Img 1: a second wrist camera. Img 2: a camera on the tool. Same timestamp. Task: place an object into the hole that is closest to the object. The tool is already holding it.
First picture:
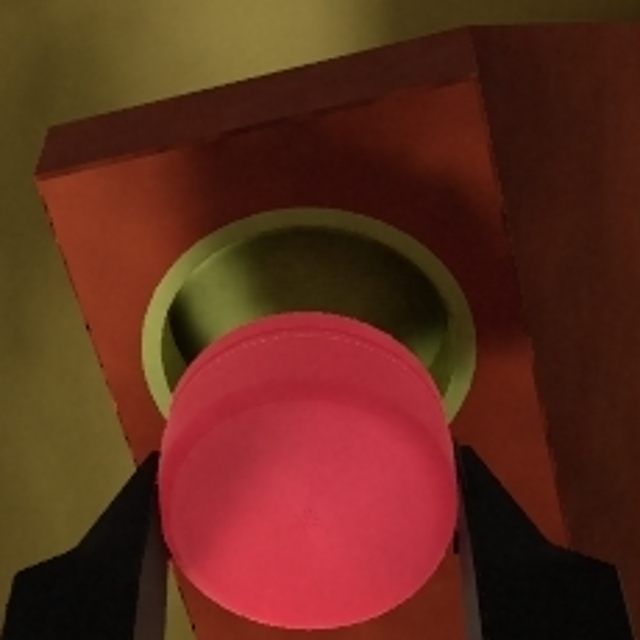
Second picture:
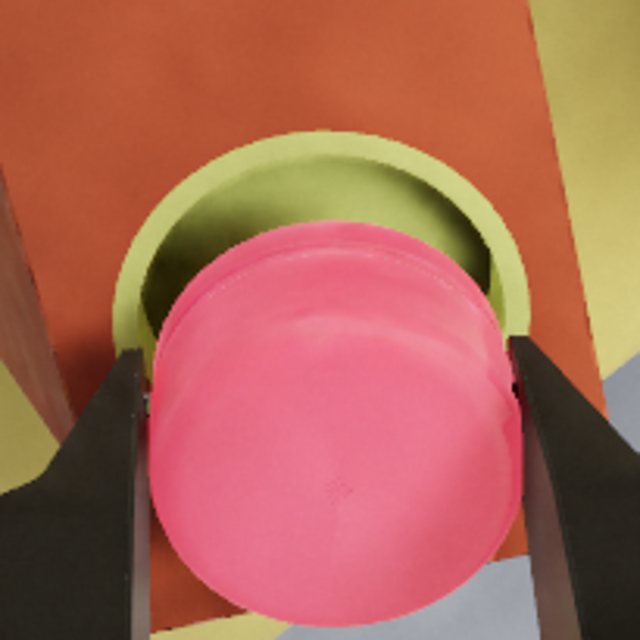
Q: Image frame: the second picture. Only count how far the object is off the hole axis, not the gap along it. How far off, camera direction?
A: 2 mm too close to the camera.

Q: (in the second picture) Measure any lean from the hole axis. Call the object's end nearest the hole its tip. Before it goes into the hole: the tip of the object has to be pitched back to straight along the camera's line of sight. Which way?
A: Away from the lens

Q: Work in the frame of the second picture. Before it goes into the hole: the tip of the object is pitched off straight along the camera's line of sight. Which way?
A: Toward the lens
